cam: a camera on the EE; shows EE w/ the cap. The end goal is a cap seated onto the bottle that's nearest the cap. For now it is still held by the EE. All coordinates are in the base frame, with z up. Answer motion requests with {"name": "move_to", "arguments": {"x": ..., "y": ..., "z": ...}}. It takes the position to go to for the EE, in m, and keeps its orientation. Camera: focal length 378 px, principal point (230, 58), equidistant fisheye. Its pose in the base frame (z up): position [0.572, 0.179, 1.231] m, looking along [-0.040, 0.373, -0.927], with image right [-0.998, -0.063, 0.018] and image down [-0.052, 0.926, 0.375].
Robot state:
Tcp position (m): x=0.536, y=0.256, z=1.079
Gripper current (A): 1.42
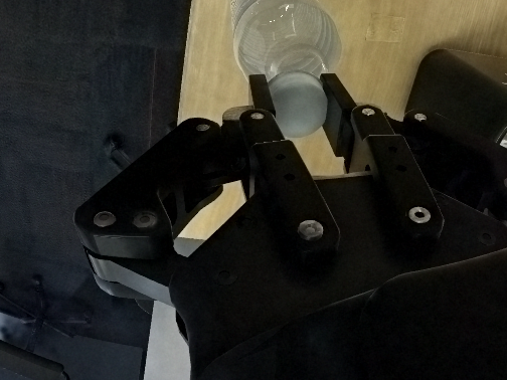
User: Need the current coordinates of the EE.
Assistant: x=0.536, y=0.256, z=1.079

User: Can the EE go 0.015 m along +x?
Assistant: {"name": "move_to", "arguments": {"x": 0.551, "y": 0.256, "z": 1.079}}

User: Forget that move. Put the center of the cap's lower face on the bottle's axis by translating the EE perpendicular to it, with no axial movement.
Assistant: {"name": "move_to", "arguments": {"x": 0.529, "y": 0.253, "z": 1.079}}

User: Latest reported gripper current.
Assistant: 1.42 A
